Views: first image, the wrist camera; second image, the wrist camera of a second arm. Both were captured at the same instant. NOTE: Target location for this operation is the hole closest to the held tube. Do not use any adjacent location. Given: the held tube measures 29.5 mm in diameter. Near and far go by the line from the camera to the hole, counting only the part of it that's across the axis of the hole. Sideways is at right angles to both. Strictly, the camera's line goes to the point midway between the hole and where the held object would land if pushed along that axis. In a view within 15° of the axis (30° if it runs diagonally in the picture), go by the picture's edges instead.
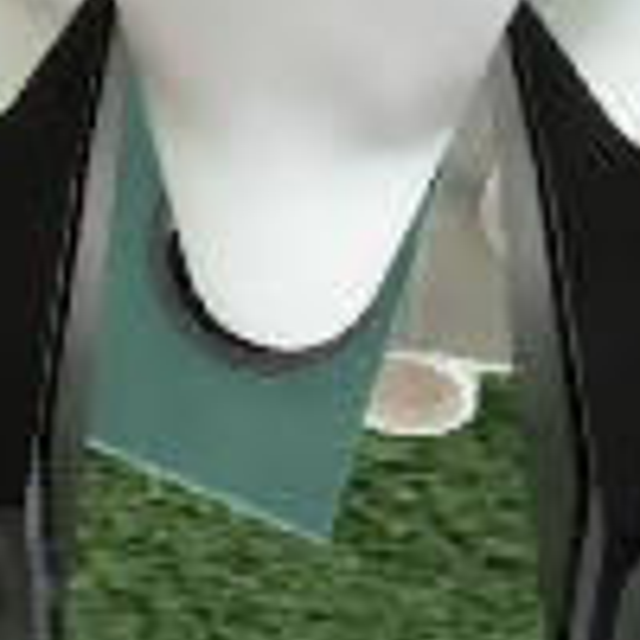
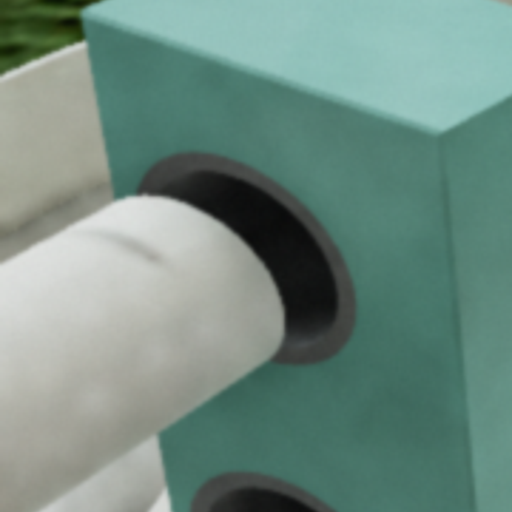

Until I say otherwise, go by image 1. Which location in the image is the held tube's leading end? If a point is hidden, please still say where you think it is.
(284, 241)
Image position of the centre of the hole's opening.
(266, 246)
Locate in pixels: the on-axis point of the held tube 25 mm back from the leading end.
(286, 216)
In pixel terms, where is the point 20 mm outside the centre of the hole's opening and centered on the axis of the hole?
(274, 229)
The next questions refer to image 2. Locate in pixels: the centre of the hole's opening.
(246, 261)
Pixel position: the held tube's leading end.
(190, 283)
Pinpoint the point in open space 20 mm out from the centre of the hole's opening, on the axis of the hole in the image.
(138, 320)
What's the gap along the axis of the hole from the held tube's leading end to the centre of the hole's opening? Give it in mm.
8.2 mm
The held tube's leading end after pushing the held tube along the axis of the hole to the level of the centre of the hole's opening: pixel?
(233, 260)
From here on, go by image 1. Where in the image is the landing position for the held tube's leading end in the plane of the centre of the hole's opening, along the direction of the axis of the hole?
(280, 248)
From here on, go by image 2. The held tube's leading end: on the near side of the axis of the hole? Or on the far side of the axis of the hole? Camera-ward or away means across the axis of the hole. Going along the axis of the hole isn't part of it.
Far side
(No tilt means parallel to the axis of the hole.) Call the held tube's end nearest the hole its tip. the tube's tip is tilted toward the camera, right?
no
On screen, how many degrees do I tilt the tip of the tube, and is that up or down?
2°, down
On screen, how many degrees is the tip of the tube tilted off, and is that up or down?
2°, up
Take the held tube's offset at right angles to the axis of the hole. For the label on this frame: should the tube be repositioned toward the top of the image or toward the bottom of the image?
Bottom
